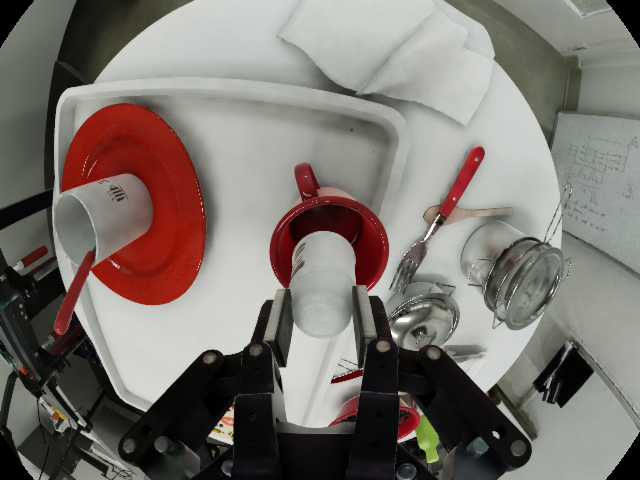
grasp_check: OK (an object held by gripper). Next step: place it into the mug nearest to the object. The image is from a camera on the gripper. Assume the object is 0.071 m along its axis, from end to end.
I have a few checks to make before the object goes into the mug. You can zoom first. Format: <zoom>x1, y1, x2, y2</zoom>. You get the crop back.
<zoom>220, 130, 430, 340</zoom>
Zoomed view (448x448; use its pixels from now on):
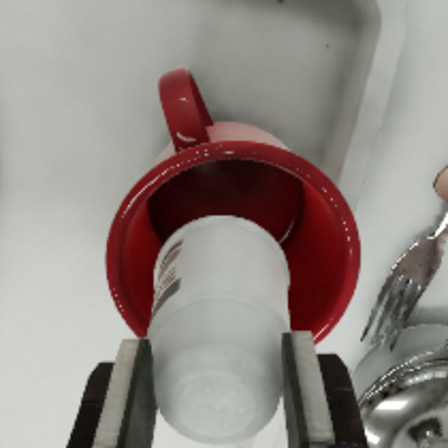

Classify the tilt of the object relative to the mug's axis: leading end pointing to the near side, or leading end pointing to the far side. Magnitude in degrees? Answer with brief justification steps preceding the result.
If it were straight, the object would be seen about 26° from end-on
It's seen about 24° from end-on
Its rear end leans 26 - 24 = 2° to the near side, so its leading end points to the far side
So: far side, 2°

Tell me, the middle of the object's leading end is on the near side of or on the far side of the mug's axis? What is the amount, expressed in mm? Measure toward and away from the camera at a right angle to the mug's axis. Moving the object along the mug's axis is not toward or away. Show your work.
Leading end at [221, 279], mug at [235, 271]
Gap along the axis ≈ 6.6 mm
Pushed straight in, it lands at [221, 270]
Its miss has a component of 1.5 px to the near side
Scale that way ≈ 2.58 px/mm
Offset = 1.5 / 2.58 = 0.6 mm
So: near side, 0.6 mm

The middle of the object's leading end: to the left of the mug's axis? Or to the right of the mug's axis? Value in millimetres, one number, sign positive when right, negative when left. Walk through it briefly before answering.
Leading end at [221, 279], mug at [235, 271]
Gap along the axis ≈ 6.6 mm
Pushed straight in, it lands at [221, 270]
Its miss has a component of 13.8 px left
Scale that way ≈ 2.86 px/mm
Offset = 13.8 / 2.86 = 4.8 mm
So: -4.8

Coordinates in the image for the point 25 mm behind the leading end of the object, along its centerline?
[220, 313]

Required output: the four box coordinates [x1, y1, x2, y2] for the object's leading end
[154, 215, 288, 337]

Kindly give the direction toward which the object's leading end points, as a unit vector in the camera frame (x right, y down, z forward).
[0.03, -0.34, 0.94]

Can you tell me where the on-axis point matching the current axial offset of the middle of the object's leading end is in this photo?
[235, 280]

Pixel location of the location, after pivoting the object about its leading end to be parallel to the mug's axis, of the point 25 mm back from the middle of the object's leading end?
[221, 316]
